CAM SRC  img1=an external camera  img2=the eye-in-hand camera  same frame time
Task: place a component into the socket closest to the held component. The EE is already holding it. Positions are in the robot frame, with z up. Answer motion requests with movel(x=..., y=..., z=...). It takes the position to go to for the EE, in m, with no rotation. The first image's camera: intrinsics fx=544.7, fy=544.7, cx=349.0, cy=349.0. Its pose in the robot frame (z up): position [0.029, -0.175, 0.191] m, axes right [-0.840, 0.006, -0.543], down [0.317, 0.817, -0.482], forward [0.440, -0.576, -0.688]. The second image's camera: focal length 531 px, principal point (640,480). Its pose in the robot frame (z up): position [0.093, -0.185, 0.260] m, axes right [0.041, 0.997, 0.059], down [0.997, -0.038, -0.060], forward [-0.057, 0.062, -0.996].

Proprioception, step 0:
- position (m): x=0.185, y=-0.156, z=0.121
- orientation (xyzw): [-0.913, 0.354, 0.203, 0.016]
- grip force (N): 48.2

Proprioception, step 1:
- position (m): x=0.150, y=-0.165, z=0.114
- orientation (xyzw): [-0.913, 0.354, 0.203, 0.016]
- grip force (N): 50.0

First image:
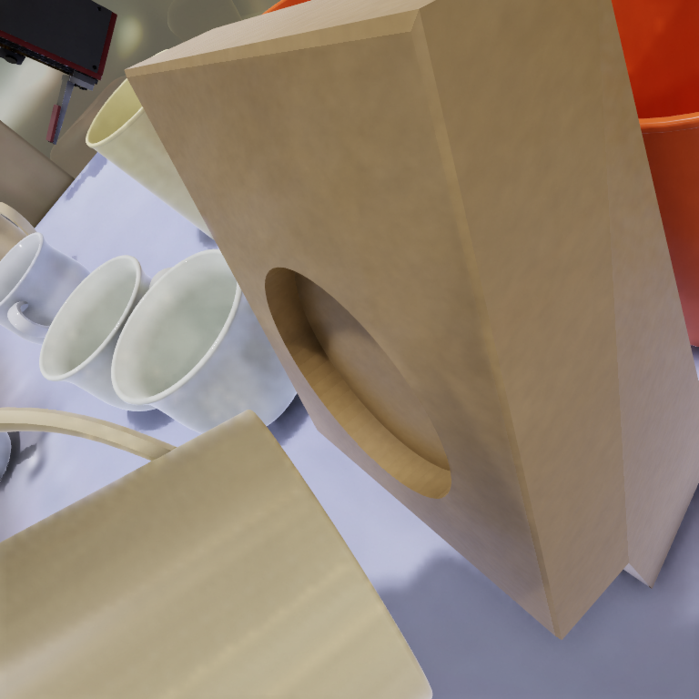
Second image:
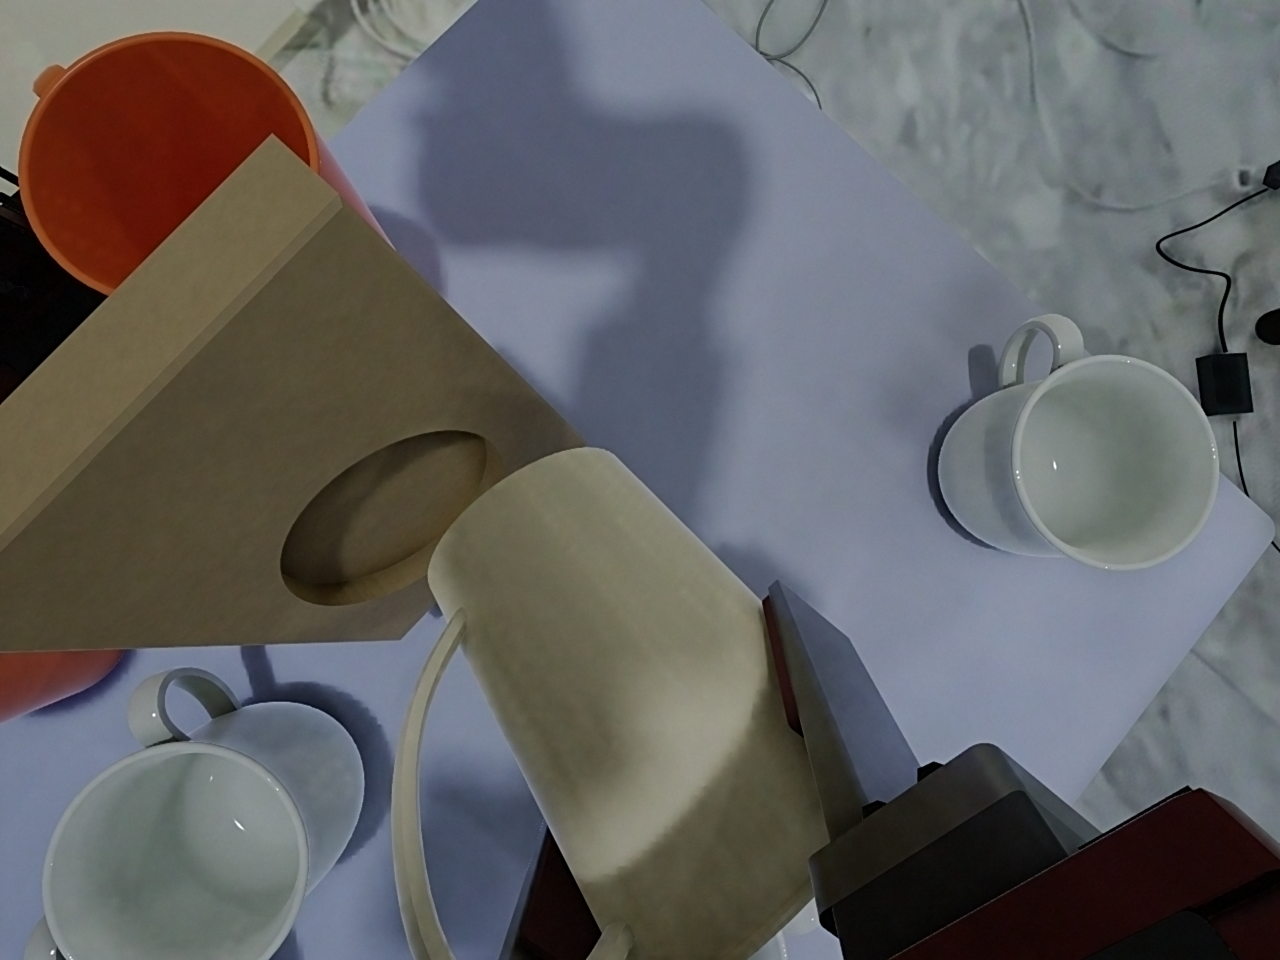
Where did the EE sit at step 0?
x=0.185, y=-0.156, z=0.121

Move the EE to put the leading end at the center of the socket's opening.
movel(x=0.147, y=-0.204, z=0.112)

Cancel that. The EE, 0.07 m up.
movel(x=0.150, y=-0.165, z=0.184)
